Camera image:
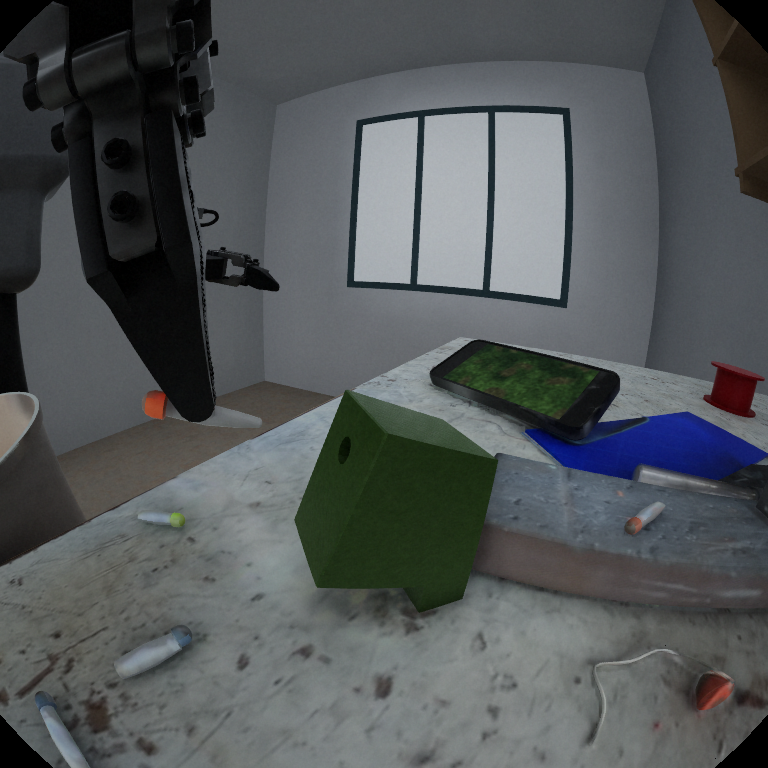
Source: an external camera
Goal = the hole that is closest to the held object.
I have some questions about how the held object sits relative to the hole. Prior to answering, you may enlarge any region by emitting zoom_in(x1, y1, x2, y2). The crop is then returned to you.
zoom_in(100, 260, 370, 530)
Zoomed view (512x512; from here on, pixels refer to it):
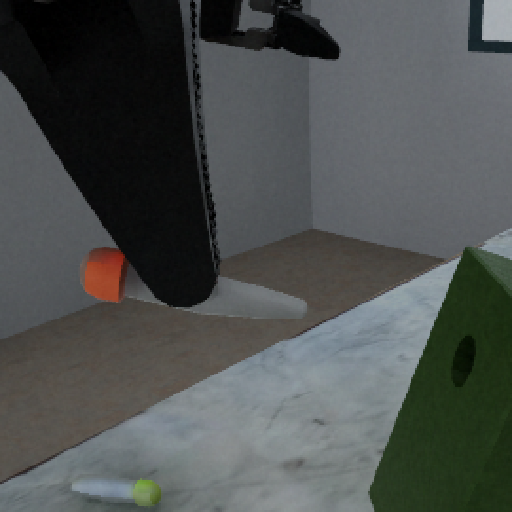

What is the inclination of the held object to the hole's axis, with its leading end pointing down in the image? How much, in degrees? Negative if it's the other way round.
-6

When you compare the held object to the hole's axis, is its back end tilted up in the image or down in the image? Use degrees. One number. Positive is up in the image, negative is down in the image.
-6
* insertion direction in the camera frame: [0.83, 0.29, 0.47]

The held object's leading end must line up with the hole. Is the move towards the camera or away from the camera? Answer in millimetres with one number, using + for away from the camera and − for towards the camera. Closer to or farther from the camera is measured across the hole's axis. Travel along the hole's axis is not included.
-2.9

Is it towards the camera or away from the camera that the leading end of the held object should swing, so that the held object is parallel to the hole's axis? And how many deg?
away, 1°

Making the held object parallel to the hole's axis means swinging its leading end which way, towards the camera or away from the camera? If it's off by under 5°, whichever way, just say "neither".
neither
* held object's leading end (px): (306,309)
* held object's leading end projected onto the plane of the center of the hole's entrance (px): (456,348)
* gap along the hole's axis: 20.3 mm
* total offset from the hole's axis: 3.2 mm
